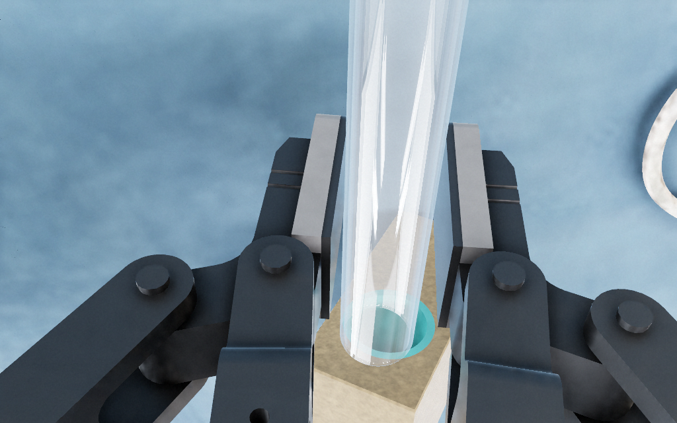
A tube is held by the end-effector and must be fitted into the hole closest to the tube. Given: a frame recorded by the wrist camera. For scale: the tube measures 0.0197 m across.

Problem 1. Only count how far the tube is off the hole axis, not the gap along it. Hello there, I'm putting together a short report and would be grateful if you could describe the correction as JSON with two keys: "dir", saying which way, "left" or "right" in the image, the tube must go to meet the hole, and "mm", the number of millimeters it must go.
{"dir": "right", "mm": 3}
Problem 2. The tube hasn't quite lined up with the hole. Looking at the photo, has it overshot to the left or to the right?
It has overshot to the left.
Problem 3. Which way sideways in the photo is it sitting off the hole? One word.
left
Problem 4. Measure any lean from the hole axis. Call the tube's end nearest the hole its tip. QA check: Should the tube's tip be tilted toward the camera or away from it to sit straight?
The tip should be tilted 7.3° toward the camera.
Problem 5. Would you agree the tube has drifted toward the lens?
Yes
